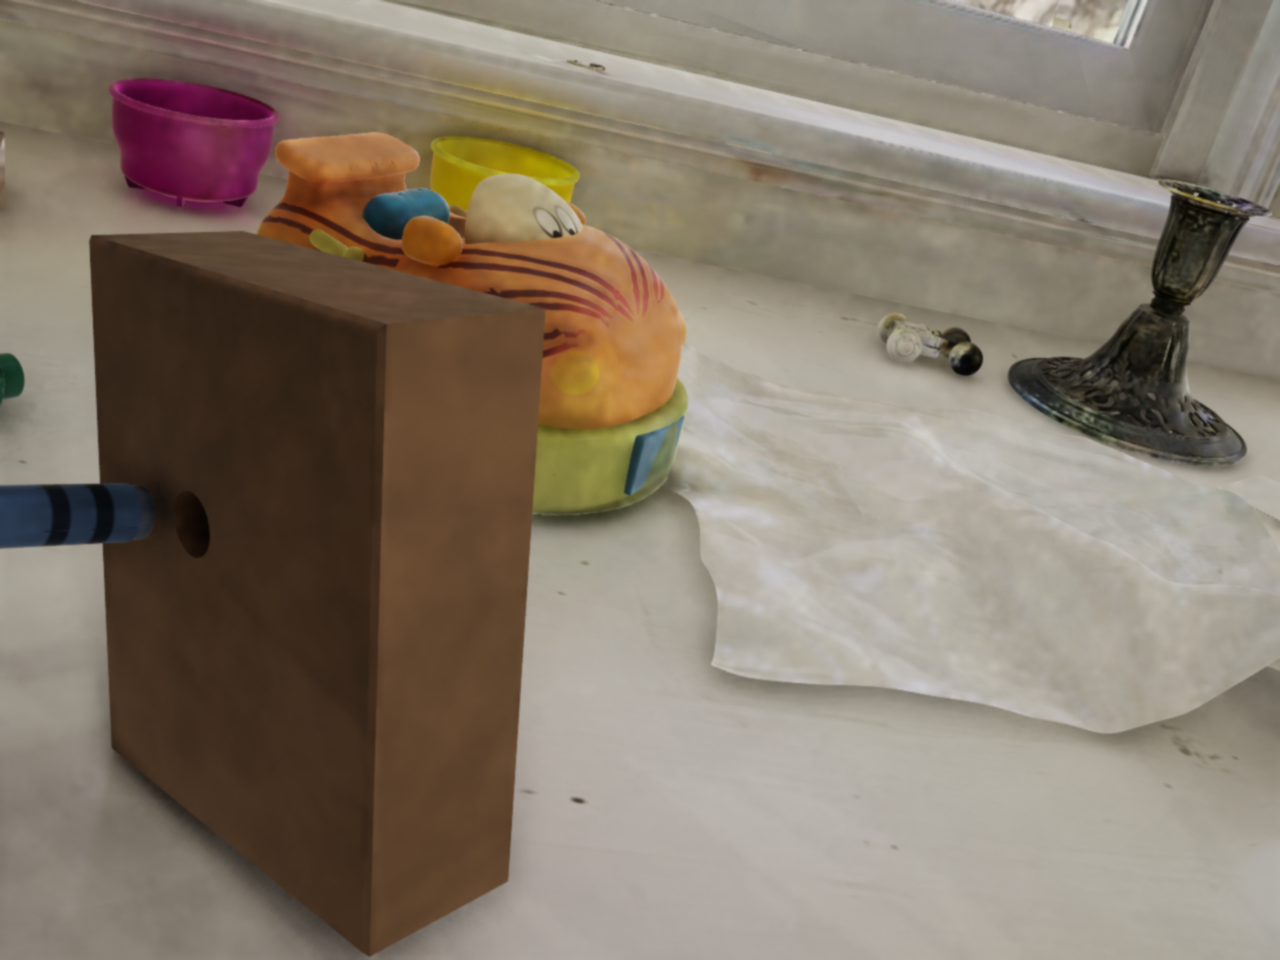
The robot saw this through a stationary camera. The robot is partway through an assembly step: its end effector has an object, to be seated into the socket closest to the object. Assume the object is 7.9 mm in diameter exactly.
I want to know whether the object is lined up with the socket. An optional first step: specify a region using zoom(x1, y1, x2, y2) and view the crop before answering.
zoom(30, 390, 320, 680)
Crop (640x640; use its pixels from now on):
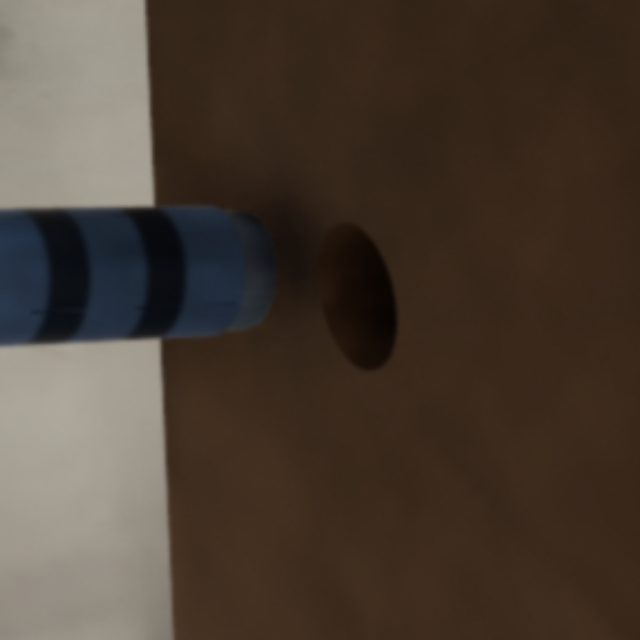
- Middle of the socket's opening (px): [356, 296]
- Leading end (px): [248, 269]
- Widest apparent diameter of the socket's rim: 151 px
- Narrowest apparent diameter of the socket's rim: 73 px
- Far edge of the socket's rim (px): [321, 303]
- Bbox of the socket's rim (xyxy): [318, 222, 396, 371]
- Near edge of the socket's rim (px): [393, 289]
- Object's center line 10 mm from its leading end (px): [90, 274]
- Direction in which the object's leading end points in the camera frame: [0.62, -0.01, 0.78]
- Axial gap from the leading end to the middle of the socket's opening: 2.8 mm
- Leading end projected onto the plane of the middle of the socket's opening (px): [292, 260]

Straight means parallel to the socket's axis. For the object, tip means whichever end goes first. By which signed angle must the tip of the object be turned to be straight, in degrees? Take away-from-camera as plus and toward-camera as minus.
-5°

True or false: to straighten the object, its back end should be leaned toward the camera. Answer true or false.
false

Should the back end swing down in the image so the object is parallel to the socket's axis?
Yes

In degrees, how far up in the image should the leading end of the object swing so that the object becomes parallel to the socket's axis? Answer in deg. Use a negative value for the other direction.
+9

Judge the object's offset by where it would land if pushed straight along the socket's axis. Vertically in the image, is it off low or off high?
High

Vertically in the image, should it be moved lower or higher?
Lower

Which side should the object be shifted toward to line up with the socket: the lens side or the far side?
the lens side

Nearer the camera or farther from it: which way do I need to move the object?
Nearer the camera.
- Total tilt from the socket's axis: 10°
